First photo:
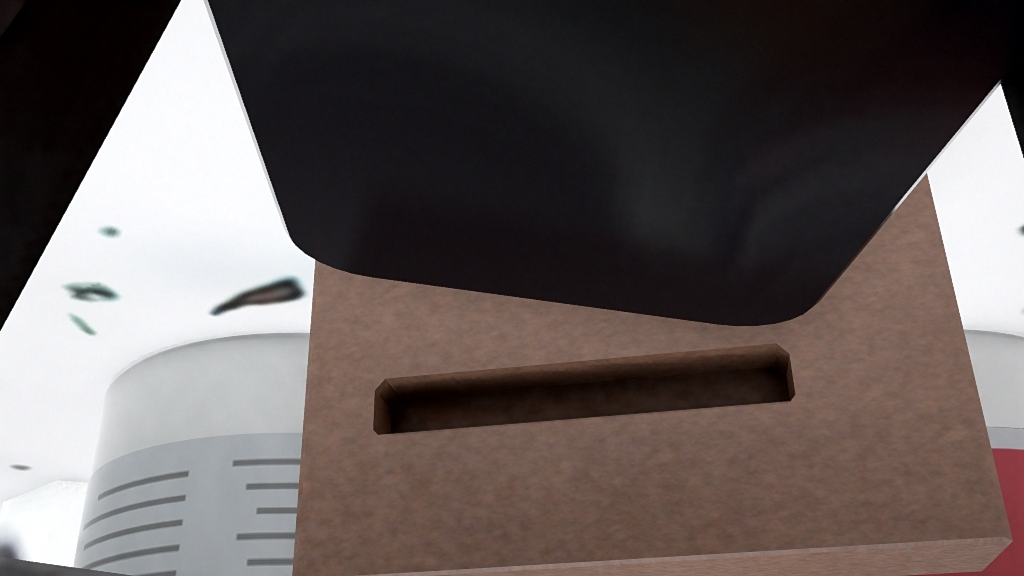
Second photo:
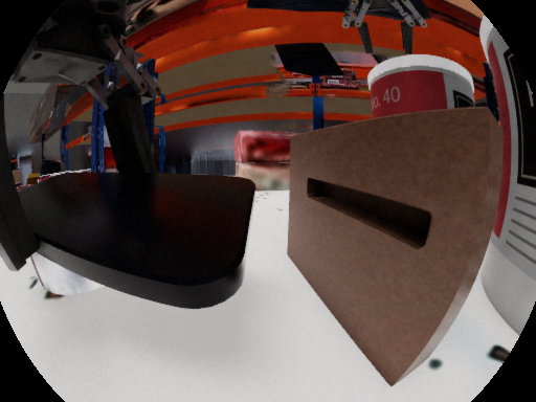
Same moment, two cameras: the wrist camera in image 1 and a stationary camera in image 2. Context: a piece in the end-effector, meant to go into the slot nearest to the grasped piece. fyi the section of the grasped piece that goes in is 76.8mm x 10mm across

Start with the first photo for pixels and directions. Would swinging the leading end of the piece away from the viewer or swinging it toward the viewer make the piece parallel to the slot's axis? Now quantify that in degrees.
Toward, 8°
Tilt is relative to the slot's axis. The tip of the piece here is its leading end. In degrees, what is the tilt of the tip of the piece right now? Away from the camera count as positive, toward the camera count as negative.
+8°
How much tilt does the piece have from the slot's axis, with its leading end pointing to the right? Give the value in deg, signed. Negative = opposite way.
-12
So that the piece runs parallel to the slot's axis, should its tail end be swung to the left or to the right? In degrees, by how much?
Left, 12°
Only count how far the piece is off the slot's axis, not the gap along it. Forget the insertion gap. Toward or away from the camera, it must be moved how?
Toward the camera
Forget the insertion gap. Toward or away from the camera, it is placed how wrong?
Too far away from the camera
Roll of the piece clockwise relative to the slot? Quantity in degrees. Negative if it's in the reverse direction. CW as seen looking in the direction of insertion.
9
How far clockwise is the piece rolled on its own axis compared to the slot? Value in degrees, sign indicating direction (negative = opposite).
9
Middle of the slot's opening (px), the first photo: (576, 389)
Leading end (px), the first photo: (545, 275)
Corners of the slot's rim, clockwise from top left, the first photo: (375, 379), (787, 342), (796, 400), (372, 435)
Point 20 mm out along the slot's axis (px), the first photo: (560, 347)
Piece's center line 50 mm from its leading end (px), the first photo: (580, 95)
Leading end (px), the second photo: (251, 217)
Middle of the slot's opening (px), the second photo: (347, 201)
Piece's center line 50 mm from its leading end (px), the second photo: (131, 206)
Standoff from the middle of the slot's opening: 39.1 mm
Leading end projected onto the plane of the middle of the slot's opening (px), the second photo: (345, 210)
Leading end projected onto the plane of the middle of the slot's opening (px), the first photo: (578, 369)
